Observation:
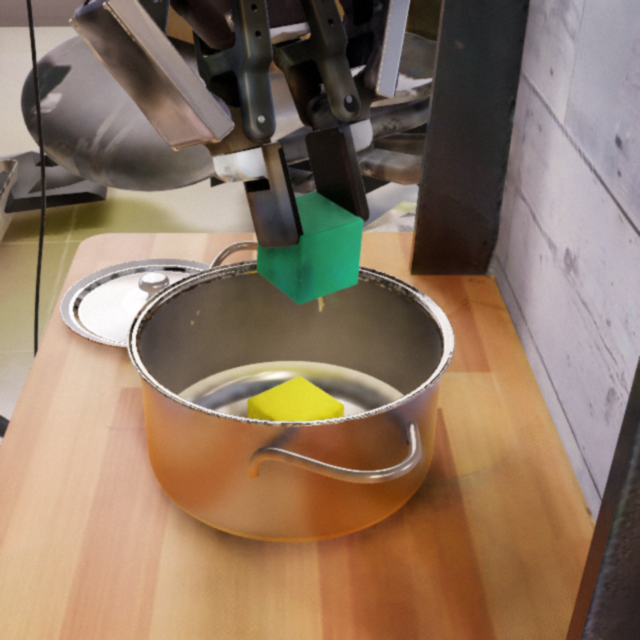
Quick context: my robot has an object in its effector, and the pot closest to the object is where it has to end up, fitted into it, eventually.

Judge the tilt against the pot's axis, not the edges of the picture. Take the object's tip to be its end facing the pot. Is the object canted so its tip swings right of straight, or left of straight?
Left
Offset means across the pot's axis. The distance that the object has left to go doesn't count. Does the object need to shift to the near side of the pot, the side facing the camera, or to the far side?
near
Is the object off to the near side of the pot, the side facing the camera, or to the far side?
far
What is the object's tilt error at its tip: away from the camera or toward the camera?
The tip is off by 4° away from the camera.
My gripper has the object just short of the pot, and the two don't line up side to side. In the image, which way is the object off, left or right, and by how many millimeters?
Right, 5.9 mm
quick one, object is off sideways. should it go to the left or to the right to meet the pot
to the left
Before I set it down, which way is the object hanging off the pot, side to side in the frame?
Right
